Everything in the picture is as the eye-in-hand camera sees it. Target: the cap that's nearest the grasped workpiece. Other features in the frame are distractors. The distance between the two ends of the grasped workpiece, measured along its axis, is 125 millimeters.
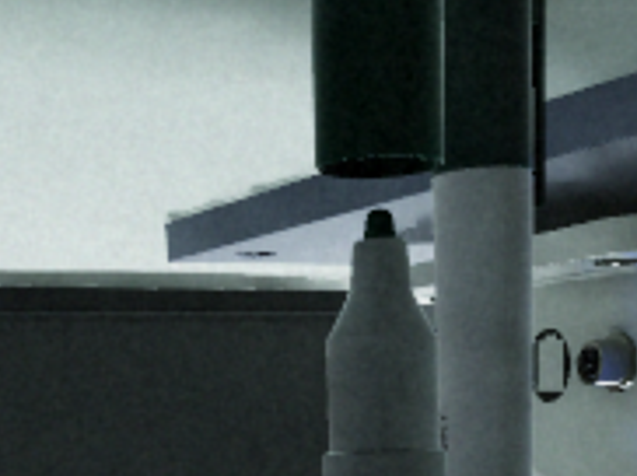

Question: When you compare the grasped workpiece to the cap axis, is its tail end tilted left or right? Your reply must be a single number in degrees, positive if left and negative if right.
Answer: +1

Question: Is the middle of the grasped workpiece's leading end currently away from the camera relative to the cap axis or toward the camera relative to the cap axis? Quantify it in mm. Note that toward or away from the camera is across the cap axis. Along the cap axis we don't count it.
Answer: Can't tell exactly from this view: probably between 3 mm toward and 9 mm away. A closer look or another angle would help.

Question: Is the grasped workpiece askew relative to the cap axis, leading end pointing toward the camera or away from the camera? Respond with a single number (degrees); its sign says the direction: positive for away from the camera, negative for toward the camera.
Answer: +4

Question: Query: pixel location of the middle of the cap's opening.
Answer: (379, 166)

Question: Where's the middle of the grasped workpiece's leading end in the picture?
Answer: (379, 208)

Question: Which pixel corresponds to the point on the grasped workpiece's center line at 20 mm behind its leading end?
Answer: (383, 372)

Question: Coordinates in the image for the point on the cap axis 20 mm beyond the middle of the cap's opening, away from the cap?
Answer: (386, 333)

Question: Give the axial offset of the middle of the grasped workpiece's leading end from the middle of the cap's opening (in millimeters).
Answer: 5

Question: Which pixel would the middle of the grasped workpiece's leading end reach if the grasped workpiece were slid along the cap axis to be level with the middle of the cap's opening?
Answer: (377, 167)
